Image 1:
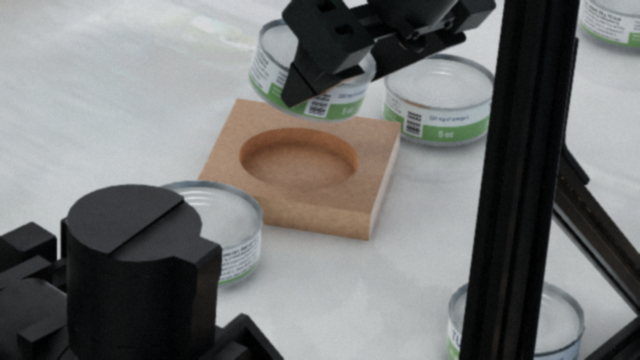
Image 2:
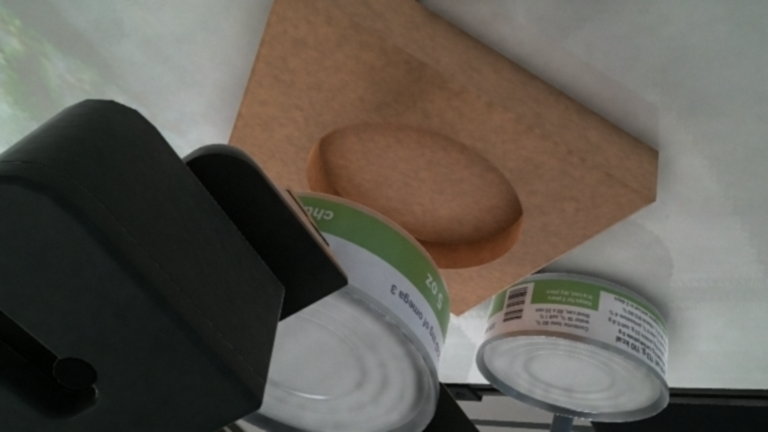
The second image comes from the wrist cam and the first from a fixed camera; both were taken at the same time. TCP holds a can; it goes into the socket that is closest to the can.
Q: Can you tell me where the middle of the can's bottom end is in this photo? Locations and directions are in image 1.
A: (303, 92)
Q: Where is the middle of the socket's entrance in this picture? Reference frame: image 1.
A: (298, 157)
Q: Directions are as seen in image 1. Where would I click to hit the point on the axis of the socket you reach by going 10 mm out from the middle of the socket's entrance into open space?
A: (299, 145)
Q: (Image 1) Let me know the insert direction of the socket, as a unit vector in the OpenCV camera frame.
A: [-0.06, 0.85, 0.52]
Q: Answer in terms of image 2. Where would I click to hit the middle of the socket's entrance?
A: (410, 204)
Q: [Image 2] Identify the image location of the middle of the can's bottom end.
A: (329, 284)
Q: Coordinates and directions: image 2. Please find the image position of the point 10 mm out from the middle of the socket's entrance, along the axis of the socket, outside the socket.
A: (402, 225)
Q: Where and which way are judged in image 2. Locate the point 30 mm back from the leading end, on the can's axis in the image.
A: (298, 356)
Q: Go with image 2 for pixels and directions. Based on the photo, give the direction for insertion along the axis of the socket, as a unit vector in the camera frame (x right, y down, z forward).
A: [0.31, -0.77, 0.56]
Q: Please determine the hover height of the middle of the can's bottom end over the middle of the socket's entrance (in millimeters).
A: 43.9 mm
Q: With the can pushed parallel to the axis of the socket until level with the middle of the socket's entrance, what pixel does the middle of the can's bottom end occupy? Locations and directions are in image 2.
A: (371, 188)
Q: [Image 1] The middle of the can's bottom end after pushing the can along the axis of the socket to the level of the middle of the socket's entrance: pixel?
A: (299, 146)
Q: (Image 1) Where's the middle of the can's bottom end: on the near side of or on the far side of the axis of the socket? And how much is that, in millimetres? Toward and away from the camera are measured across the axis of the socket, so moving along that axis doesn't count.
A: Far side, 16.0 mm
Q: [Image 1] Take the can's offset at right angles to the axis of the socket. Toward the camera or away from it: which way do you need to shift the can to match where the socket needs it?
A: Toward
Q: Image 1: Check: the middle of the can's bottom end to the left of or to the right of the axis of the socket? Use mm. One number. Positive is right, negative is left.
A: 0.1
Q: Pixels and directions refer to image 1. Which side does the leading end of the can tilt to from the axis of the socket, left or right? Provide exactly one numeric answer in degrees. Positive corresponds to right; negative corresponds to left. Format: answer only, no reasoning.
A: -14
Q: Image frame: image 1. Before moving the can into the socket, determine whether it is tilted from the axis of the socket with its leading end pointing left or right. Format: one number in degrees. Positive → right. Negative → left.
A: -14
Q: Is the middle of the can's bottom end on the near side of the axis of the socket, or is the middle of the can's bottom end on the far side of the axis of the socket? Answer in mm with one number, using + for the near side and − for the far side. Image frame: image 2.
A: 0.6
